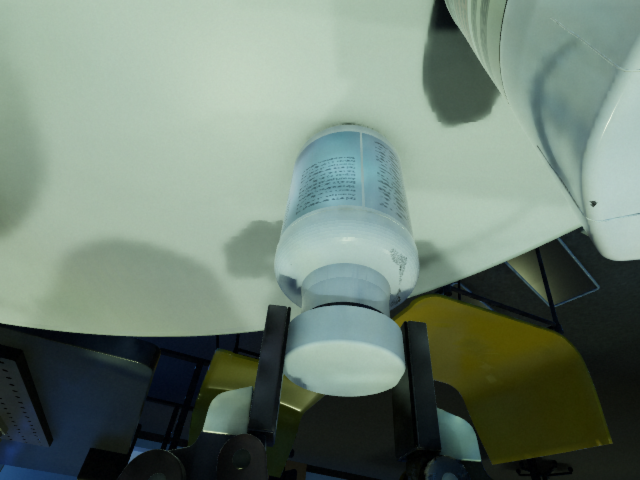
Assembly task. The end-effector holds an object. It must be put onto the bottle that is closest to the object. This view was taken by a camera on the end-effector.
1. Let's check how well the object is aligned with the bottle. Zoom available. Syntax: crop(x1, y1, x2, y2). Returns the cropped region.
crop(260, 260, 450, 450)
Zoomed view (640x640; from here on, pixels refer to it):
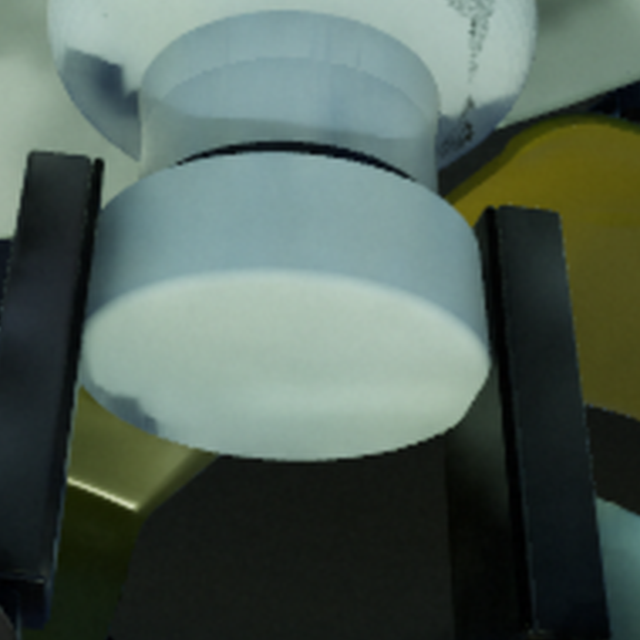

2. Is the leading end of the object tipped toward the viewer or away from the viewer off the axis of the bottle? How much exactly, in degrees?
0.0°

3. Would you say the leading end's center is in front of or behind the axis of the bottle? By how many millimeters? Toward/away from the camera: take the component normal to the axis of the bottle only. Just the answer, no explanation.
behind, 2 mm

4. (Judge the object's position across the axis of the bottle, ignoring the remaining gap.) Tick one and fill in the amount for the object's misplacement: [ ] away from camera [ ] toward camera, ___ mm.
Away from camera, 2 mm
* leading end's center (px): [281, 263]
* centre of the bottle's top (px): [286, 229]
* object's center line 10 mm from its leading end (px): [279, 358]
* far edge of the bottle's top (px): [285, 303]
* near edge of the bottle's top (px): [288, 139]

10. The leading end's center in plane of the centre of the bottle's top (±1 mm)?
no
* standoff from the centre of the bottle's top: 3 mm
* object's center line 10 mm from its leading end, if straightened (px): [279, 358]
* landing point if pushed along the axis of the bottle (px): [281, 239]
